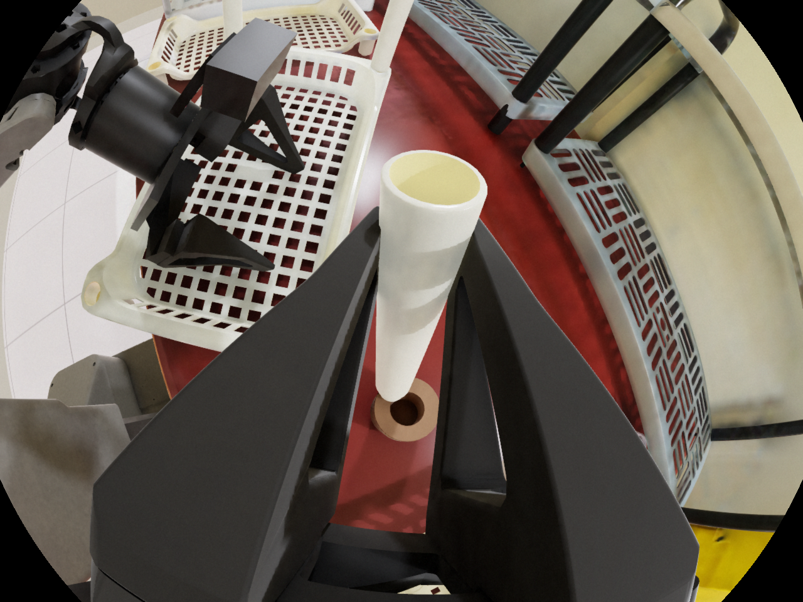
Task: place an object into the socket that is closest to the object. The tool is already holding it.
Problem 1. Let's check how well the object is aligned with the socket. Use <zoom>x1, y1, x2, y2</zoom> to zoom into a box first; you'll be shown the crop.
<zoom>340, 320, 460, 440</zoom>
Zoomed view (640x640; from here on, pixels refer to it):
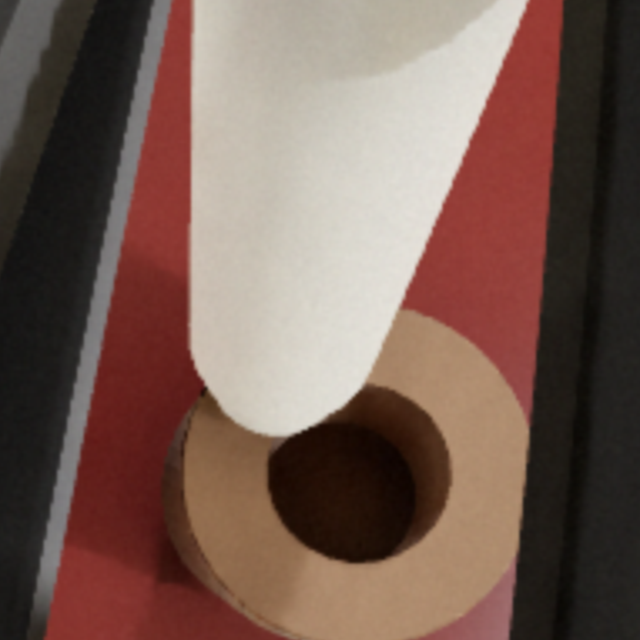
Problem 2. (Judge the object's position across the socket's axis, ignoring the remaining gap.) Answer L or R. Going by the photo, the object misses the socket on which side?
L
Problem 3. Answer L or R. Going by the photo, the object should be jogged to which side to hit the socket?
R
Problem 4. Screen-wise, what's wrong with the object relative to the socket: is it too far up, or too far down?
It's too far up on the screen.
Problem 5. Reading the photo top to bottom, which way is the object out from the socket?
Toward the top
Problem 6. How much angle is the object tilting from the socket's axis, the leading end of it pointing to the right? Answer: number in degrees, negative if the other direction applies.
-1.0
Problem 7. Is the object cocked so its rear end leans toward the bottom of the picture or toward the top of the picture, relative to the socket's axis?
up
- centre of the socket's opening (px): [359, 472]
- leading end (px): [275, 371]
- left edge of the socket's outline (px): [266, 472]
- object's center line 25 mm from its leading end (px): [290, 304]
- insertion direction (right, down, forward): [-0.07, 0.44, 0.90]
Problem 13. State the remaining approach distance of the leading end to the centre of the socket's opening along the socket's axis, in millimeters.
Hard to tell when looking along the axis: about 0 to 14 mm. A side view would settle it.
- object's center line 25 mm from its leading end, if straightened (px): [285, 329]
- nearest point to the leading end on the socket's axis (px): [361, 471]
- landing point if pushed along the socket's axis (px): [275, 374]
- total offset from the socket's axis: 14.5 mm
